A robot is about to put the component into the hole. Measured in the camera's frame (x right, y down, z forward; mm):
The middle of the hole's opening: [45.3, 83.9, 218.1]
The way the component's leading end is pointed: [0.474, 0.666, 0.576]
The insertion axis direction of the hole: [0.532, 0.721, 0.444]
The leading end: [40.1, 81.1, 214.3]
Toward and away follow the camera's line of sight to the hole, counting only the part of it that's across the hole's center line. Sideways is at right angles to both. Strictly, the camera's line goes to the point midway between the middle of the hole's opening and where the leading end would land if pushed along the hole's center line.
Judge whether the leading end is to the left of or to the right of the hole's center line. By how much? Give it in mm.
2.6 mm left
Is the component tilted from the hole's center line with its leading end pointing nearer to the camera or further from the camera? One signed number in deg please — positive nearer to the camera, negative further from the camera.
-9
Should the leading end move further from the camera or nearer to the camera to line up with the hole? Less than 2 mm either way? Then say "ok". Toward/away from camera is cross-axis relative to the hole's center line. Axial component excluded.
ok
